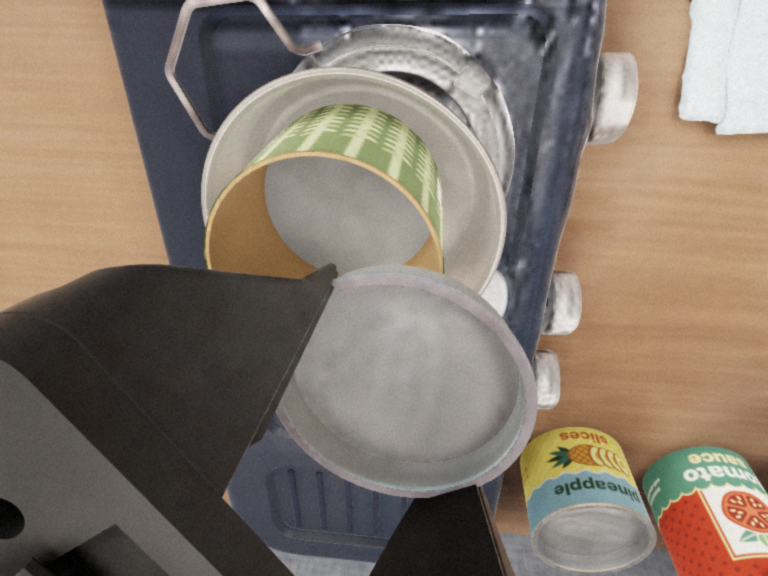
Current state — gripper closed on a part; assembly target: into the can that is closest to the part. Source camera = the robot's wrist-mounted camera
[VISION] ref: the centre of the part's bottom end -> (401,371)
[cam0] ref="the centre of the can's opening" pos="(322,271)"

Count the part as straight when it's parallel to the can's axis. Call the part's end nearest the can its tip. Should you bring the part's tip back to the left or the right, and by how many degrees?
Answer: The left, 8°
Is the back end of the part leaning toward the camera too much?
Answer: Yes
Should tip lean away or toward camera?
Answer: toward
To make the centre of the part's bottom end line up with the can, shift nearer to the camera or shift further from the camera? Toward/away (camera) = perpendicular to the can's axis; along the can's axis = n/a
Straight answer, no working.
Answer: Nearer
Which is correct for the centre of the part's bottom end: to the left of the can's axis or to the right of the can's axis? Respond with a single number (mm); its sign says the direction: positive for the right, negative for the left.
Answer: 25.7
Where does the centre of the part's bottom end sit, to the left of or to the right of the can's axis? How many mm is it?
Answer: 25.7 mm right
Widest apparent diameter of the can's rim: 234 px
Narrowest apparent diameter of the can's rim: 197 px
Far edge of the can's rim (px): (307,357)
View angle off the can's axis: 32 deg
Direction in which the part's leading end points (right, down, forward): [0.21, -0.43, 0.88]
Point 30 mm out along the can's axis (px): (292,342)
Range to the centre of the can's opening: 12.7 cm
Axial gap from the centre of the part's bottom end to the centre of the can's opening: 15.0 mm
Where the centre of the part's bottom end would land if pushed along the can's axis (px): (405,335)
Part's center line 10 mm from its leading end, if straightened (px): (398,399)
